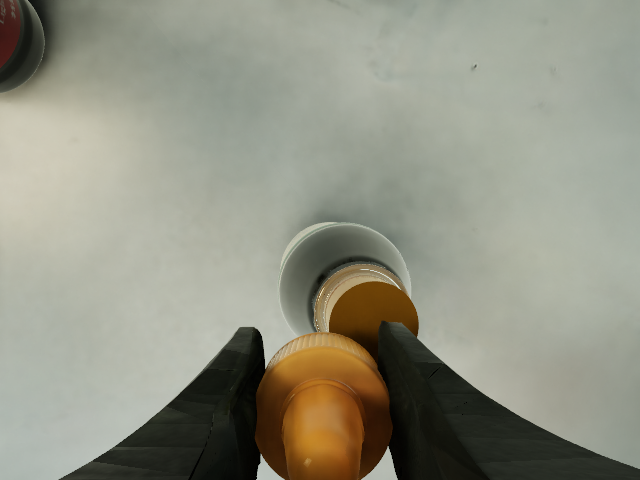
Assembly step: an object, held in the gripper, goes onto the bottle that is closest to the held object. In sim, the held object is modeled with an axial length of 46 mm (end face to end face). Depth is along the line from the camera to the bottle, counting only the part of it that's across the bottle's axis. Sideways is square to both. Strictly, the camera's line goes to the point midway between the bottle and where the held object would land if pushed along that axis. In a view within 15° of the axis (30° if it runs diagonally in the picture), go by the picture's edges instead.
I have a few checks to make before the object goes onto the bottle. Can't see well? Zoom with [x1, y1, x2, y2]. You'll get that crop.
[180, 130, 530, 480]
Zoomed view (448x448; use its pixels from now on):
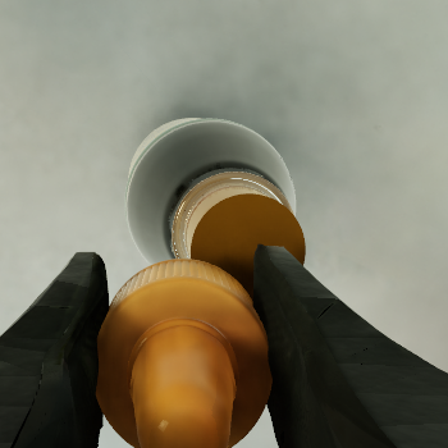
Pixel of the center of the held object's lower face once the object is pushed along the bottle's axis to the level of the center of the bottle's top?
(177, 315)
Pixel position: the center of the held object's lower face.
(182, 338)
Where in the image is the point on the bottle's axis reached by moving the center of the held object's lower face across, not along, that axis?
(260, 266)
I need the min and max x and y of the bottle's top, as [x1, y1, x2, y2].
[190, 193, 305, 308]
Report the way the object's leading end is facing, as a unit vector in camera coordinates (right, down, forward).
[0.00, 0.05, 1.00]
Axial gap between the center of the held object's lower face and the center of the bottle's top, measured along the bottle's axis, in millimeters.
13.3 mm
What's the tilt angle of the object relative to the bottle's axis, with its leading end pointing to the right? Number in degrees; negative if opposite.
+1
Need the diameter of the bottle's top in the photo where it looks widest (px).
118 px
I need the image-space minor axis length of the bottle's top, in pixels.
113 px
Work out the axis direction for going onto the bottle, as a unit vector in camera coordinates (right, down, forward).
[-0.07, -0.04, 1.00]
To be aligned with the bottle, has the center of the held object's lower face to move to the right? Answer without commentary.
Yes
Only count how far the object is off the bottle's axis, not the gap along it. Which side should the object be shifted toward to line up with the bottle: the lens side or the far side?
the lens side
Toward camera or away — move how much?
6.4 mm toward the camera.
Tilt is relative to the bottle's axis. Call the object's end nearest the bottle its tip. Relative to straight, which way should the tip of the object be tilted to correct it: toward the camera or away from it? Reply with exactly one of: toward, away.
toward
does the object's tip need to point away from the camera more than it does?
no
